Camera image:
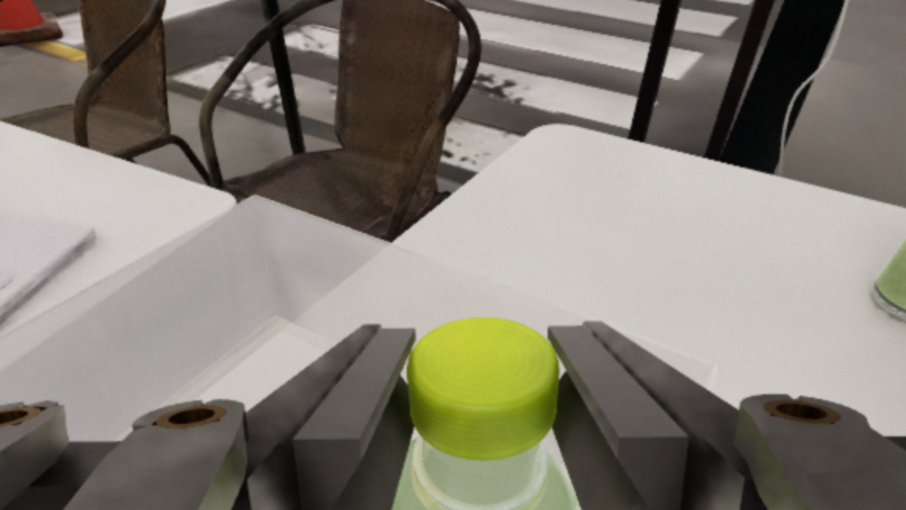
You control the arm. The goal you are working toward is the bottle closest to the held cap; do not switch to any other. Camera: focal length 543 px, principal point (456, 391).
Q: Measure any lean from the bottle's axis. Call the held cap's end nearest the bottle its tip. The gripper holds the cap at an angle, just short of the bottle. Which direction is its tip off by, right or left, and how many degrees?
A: Right, 4 degrees

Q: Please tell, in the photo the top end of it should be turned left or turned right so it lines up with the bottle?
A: right

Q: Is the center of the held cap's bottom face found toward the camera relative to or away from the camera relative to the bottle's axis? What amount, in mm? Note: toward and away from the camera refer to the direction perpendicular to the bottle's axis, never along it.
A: Away, 2.7 mm

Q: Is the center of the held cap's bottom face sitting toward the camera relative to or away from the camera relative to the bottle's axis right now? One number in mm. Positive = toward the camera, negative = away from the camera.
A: -2.7

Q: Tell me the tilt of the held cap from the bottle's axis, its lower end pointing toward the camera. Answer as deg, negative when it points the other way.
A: 6

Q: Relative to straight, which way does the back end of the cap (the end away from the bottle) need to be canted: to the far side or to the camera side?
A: Camera side
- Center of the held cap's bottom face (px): (482, 405)
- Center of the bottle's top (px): (482, 423)
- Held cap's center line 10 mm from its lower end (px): (482, 368)
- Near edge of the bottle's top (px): (478, 475)
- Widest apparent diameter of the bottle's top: 122 px
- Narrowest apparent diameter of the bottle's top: 94 px
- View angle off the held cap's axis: 46 degrees
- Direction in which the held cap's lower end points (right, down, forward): [0.04, 0.74, 0.67]
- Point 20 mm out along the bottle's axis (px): (488, 355)
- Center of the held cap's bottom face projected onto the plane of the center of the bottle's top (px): (482, 413)
